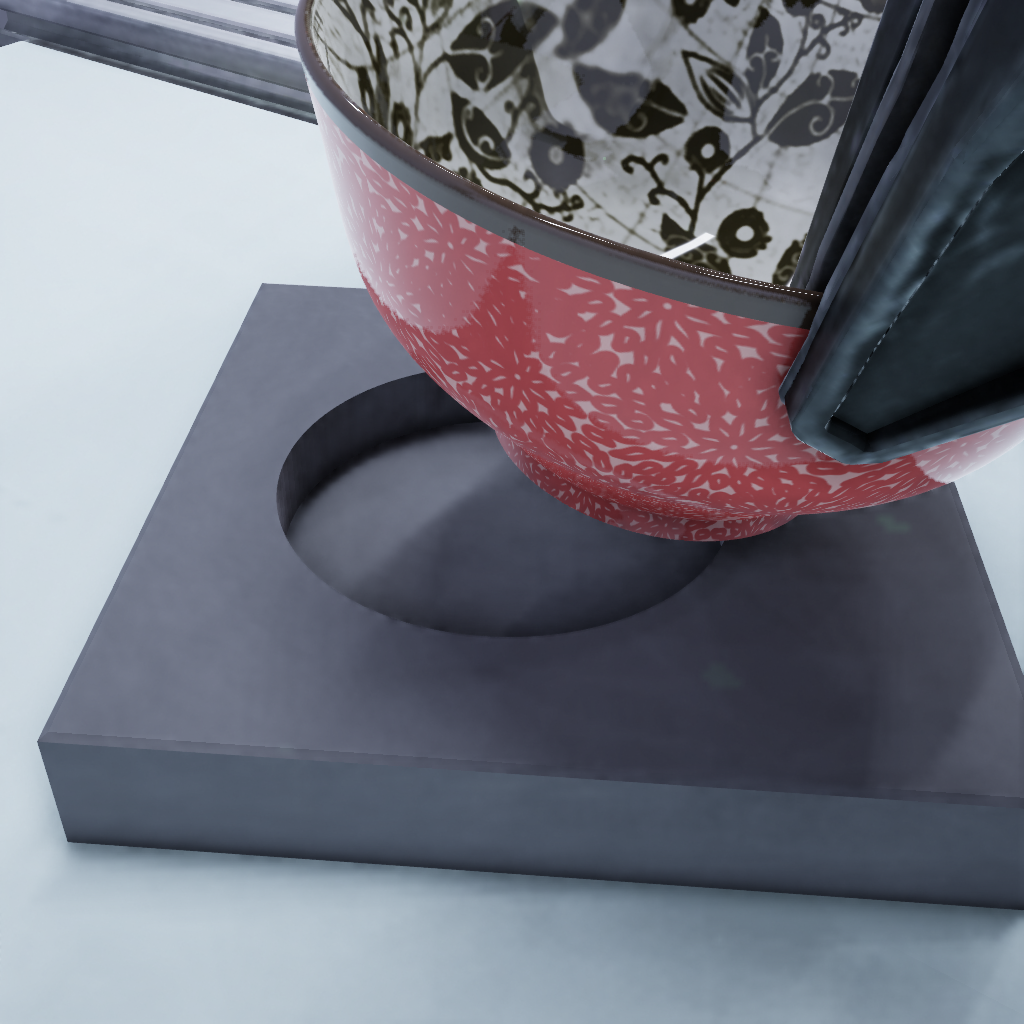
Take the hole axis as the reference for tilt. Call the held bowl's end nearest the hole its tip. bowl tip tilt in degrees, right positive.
-8

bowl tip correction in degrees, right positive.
8

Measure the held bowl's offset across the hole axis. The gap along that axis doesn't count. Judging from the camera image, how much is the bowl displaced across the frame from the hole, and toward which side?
23.6 mm toward the right

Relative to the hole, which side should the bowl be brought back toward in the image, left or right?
Left

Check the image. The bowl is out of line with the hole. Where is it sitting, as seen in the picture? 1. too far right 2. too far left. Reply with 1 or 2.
1

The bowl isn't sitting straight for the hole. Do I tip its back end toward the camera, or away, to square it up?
Away

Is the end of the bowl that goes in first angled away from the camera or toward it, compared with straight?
away

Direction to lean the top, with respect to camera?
Away from the camera.
